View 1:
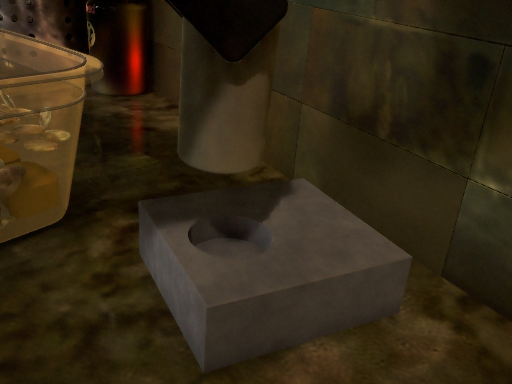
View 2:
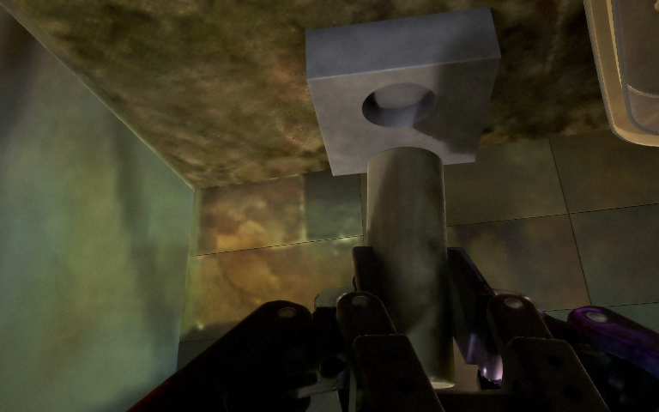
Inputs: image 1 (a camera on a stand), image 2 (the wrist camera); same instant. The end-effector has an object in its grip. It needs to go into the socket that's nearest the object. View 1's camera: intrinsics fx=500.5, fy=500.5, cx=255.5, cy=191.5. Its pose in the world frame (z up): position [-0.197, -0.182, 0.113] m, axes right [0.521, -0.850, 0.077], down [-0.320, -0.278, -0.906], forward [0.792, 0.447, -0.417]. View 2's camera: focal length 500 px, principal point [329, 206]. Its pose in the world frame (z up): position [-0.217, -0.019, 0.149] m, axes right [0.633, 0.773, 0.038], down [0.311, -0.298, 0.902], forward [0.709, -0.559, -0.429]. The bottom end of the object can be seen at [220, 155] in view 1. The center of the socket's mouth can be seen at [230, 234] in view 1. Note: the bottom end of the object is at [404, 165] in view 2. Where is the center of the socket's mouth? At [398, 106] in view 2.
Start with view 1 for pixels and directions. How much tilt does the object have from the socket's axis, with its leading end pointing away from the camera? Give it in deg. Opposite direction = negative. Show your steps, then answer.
If it were straight, the object would be seen about 69° from end-on
It's seen about 65° from end-on
Its tail end leans 69 - 65 = 4° towards the camera, so its leading end points away from the camera
Final answer: 4

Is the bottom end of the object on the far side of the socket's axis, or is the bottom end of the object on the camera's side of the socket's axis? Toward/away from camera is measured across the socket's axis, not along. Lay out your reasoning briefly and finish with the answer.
View 1: leading end at [220, 155], socket at [230, 234]
View 2: leading end at [404, 165], socket at [398, 106]
Let g be the gap along the axis, d the offset away from view 1's camera, and s the offset to the right in view 1
s ≈ -5.1 mm
In view 1 it looks 25.3 mm out along the axis: 0.87 g + 0.5 d + 0.01 s = 25.3
In view 2 it looks -0.4 mm across the axis (right is positive): 0.88 d - 0.48 s = -0.4
Solving: g = 31.0 mm, d = -3.2 mm
Final answer: camera's side
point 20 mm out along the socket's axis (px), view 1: [234, 183]
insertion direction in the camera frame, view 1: [-0.08, 0.91, 0.42]
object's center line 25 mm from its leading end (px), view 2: [406, 226]
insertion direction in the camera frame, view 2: [-0.04, -0.90, 0.43]
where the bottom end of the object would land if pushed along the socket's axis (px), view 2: [396, 97]
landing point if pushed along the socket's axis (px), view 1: [216, 238]

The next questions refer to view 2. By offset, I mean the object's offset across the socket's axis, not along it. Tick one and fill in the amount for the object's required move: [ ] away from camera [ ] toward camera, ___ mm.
Away from camera, 6.0 mm
